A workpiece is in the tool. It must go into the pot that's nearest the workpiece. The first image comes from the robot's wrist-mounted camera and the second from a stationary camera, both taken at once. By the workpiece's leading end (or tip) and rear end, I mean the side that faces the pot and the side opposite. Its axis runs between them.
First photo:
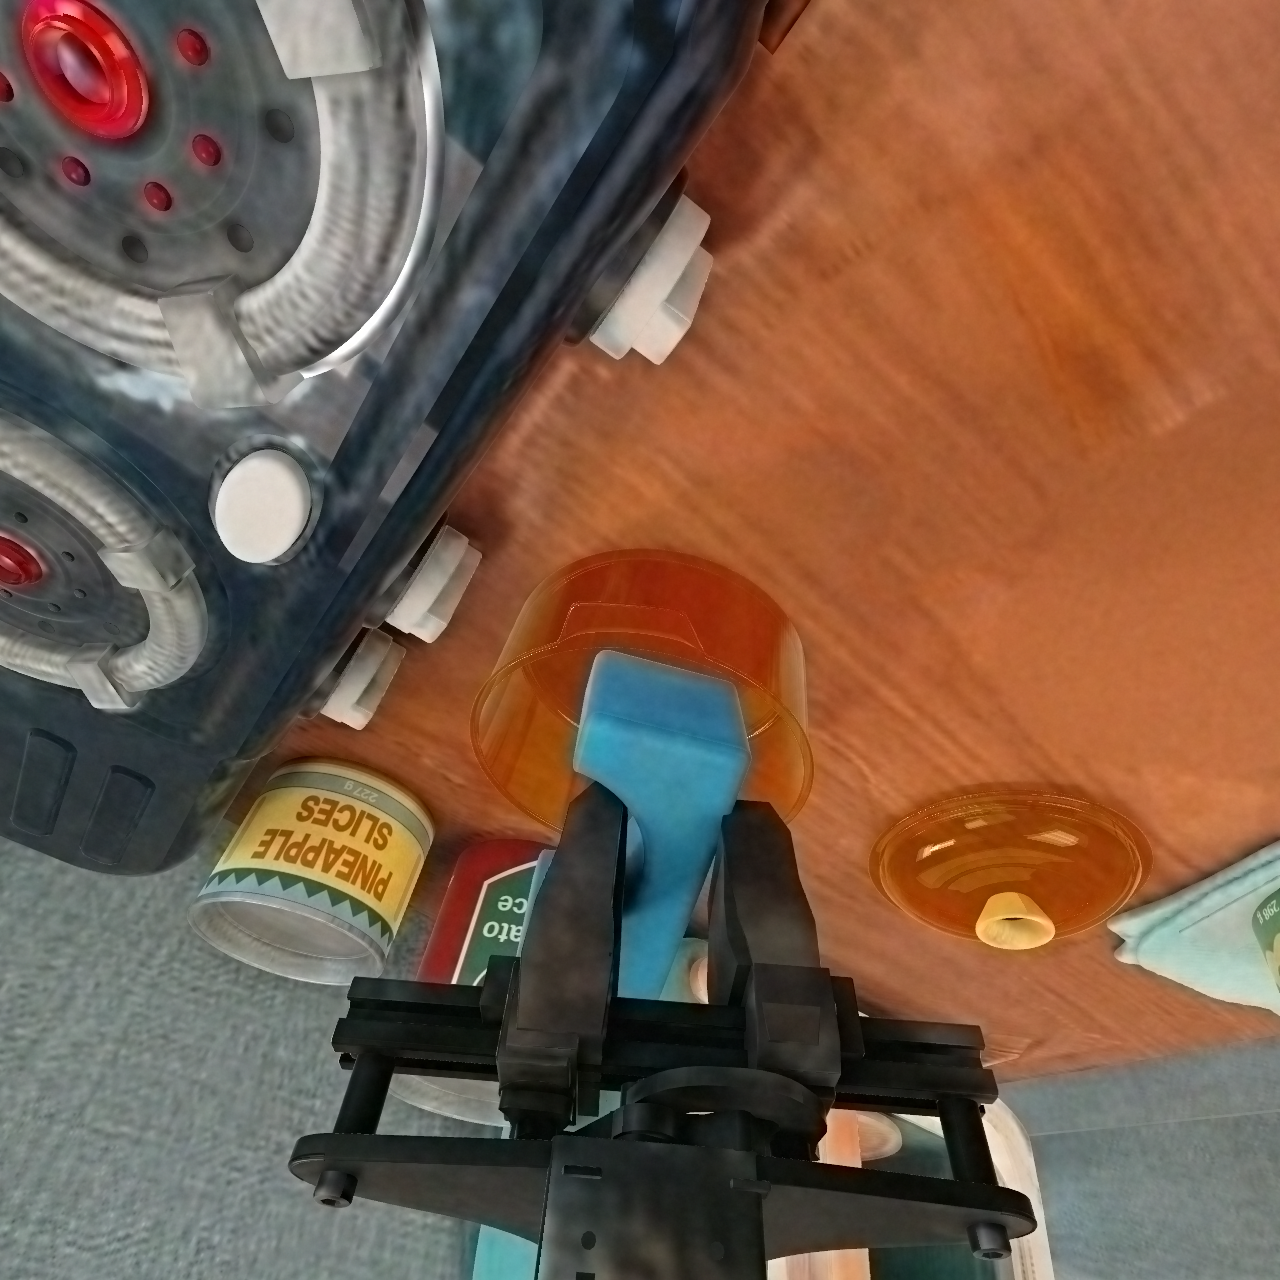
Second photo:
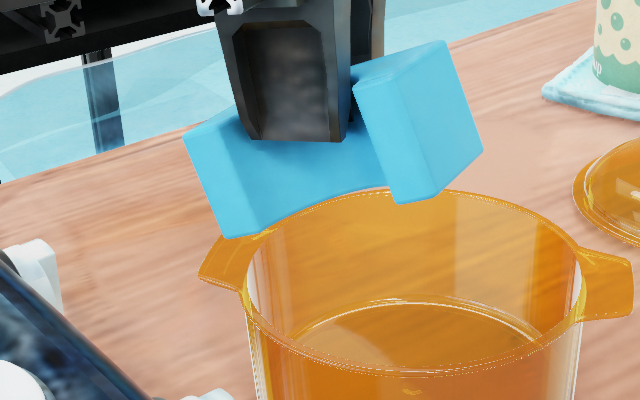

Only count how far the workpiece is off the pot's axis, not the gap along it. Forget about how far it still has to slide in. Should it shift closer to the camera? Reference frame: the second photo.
Yes
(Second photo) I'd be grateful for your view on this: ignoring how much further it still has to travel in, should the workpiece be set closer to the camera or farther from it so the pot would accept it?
closer
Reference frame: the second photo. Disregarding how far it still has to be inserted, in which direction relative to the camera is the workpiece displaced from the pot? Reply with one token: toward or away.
away
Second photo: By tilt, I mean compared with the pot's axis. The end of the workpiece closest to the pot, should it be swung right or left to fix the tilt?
It should be swung left.
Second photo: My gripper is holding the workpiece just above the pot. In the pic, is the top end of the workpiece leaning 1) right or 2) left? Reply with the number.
2
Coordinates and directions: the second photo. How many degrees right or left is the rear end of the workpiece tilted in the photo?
19° left.
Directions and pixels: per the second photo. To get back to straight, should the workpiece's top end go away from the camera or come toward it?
Toward
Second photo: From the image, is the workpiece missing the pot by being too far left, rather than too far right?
Yes
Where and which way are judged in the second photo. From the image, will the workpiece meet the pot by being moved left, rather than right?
No
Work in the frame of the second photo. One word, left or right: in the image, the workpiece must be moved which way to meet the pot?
right
